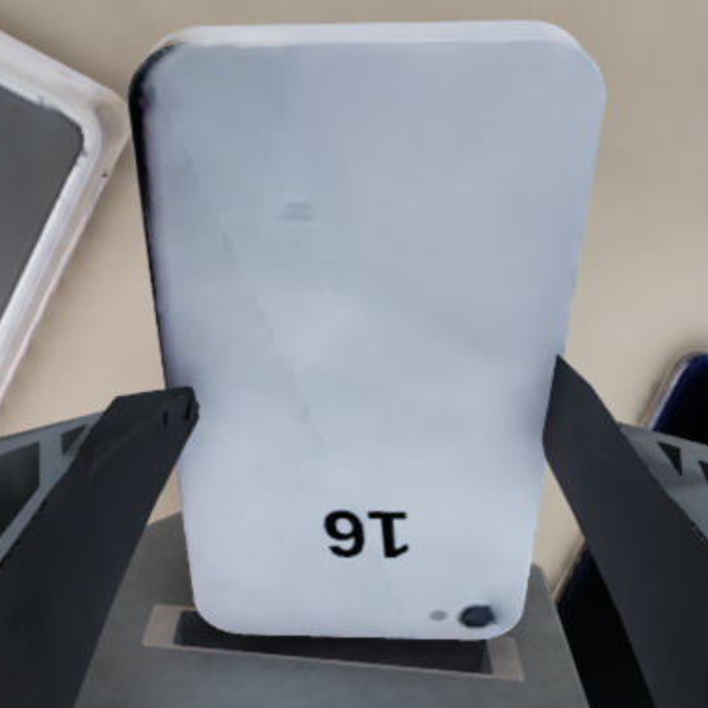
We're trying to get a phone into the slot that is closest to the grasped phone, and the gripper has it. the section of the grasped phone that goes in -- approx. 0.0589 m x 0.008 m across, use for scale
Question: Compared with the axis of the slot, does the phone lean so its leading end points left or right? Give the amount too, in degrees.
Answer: right, 3 degrees
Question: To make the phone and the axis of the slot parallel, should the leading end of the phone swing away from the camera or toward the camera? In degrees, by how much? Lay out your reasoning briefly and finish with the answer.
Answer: Leading end at (356, 618)
50 mm back along its center line: (356, 417)
If it were straight, that would be at (378, 378)
The difference has a component of 33.4 px toward the camera
At about 2.94 px/mm, that's 33.4 / 2.94 = 11.4 mm
Its back end leans asin(11.4 / 50) = 13° that way, so its leading end points away from the camera
So: toward, 13 degrees
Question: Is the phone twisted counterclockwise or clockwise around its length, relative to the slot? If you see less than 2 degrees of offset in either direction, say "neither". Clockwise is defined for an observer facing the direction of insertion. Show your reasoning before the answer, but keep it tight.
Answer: Across its leading end, its midline runs from (221, 615) to (493, 622)
Matched to the slot, that would run from (221, 613) to (493, 623)
So it's rolled about 1° counterclockwise
So: neither
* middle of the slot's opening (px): (331, 641)
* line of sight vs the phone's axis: 35 degrees
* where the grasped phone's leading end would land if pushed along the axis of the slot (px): (353, 643)
